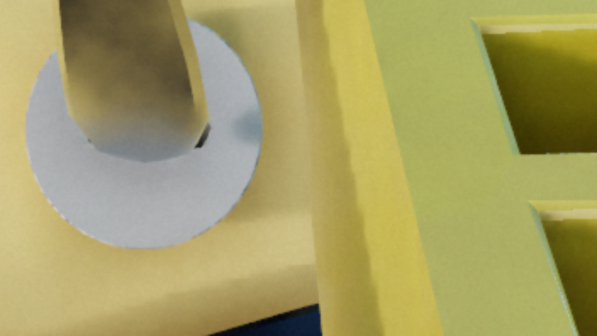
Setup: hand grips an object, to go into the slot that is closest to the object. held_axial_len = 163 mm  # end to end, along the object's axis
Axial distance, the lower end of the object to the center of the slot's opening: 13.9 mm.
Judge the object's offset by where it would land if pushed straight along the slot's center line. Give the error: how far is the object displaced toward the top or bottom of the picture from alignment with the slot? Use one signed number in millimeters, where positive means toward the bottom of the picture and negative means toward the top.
+2.1 mm

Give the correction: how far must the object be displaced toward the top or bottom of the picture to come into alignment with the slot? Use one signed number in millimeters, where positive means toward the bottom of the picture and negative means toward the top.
-2.1 mm

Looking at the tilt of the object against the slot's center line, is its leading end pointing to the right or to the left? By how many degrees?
1° left

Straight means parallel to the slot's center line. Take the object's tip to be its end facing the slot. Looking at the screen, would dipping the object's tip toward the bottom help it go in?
No

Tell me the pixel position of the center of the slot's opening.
(143, 128)

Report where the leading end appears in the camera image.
(143, 149)

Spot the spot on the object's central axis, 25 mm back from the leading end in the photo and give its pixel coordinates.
(142, 105)

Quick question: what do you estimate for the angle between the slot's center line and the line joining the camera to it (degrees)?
2

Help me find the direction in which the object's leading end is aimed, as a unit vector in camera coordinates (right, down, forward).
[-0.02, 0.34, 0.94]

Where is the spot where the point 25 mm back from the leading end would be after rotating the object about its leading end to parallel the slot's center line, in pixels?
(137, 155)

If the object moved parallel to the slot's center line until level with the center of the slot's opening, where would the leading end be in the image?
(146, 146)
